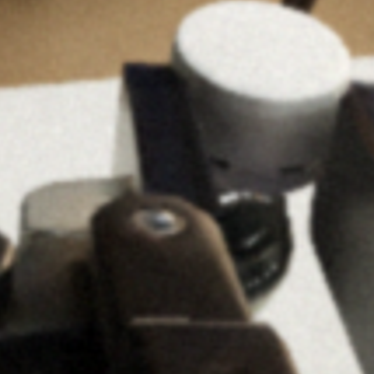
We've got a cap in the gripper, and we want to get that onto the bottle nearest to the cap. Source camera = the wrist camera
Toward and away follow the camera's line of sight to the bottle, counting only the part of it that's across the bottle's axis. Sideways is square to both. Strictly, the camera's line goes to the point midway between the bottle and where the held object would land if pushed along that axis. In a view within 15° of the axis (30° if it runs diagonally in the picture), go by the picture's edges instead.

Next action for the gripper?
Tilt the cap's upper end 13.7 degrees to the right and 15.3 degrees toward the viewer, pivoting on its bottom. Move the cap 2.4 mm to the right and 7.6 mm away from the viewer. Then guide it straight on.
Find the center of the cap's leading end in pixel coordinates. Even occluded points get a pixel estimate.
(244, 138)
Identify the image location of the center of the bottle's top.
(231, 199)
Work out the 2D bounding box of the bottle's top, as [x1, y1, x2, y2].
[176, 148, 287, 252]
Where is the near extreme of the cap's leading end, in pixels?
(210, 185)
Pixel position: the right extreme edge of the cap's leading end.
(329, 167)
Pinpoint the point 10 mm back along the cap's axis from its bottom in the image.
(257, 72)
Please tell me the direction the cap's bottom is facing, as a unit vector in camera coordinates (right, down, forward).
[-0.07, 0.85, 0.52]
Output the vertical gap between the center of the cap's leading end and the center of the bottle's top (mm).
24.2
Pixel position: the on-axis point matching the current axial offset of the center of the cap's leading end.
(285, 105)
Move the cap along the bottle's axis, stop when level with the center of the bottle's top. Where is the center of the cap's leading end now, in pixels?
(193, 230)
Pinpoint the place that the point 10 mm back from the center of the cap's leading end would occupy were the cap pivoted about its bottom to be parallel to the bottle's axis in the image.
(268, 94)
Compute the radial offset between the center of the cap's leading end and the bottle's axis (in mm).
8.0
